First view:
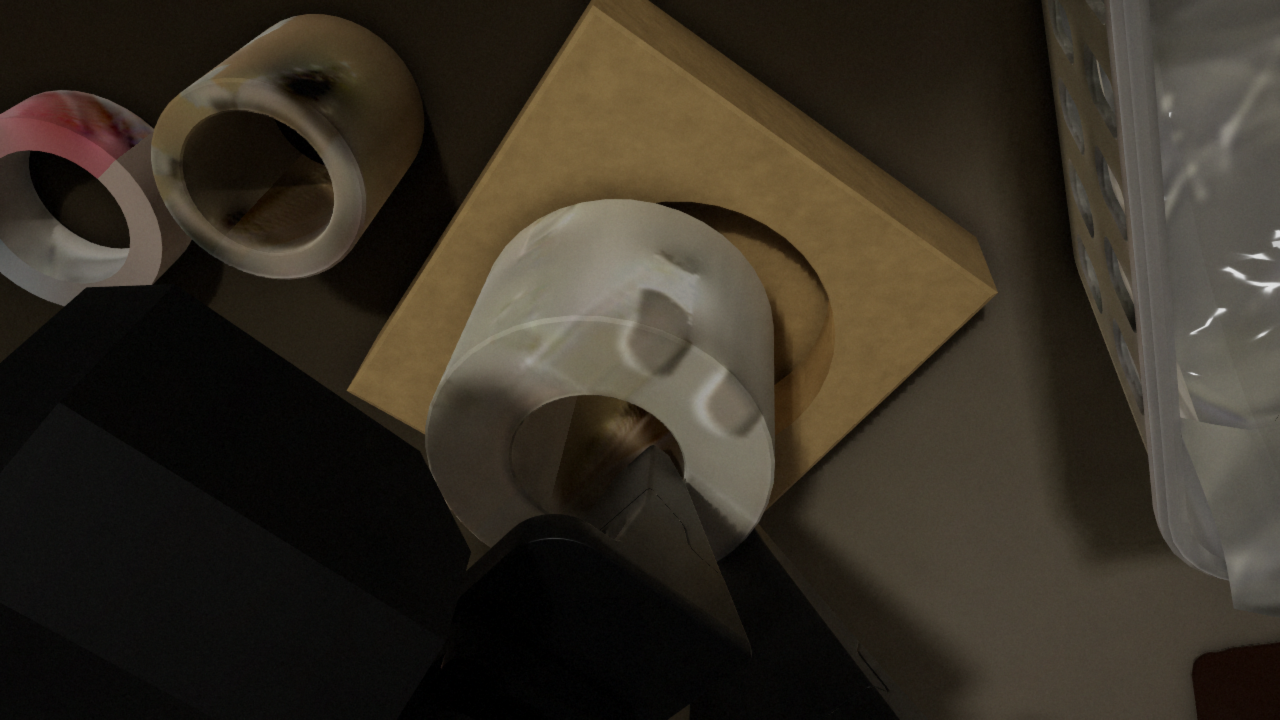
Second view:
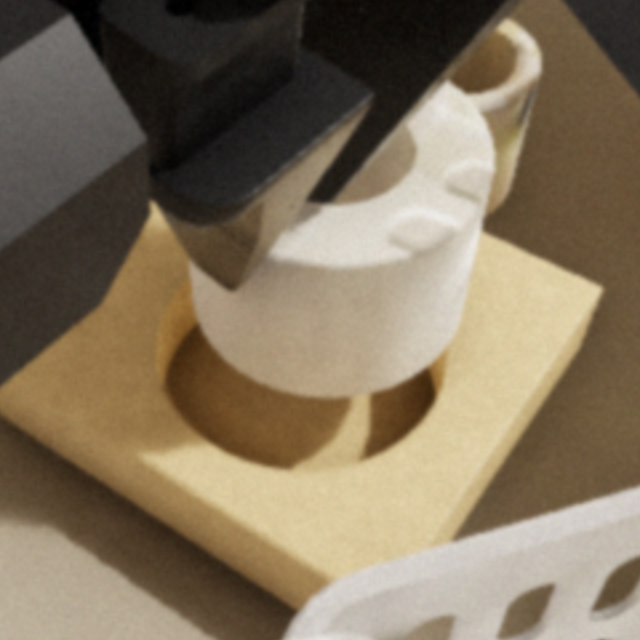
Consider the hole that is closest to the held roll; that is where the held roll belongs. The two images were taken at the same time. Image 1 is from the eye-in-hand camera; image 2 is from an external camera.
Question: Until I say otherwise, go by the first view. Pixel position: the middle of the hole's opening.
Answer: [680, 341]

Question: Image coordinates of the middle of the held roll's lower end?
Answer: [625, 333]

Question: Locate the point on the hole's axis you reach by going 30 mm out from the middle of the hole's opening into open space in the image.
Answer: [670, 427]

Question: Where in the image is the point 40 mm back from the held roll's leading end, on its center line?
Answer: [598, 459]

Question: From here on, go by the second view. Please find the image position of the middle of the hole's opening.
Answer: [300, 344]

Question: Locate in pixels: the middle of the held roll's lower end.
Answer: [326, 286]

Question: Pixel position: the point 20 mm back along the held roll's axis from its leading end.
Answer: [330, 225]

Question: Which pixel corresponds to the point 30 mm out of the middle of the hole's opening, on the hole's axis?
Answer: [304, 256]

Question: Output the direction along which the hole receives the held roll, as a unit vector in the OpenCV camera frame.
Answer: [0.06, 0.57, 0.82]

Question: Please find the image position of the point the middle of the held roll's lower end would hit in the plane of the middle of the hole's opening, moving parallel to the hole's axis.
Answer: [325, 306]

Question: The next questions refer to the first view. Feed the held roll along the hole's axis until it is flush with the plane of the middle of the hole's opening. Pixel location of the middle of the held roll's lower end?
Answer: [629, 315]

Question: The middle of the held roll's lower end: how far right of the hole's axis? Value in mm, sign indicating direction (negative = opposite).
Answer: -11.5

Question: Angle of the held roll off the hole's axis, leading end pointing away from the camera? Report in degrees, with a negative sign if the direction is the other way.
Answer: -1

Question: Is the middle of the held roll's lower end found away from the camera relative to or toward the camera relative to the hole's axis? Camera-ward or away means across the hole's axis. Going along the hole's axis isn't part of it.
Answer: Toward

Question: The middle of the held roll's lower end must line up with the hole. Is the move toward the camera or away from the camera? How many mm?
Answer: Away, 4.4 mm
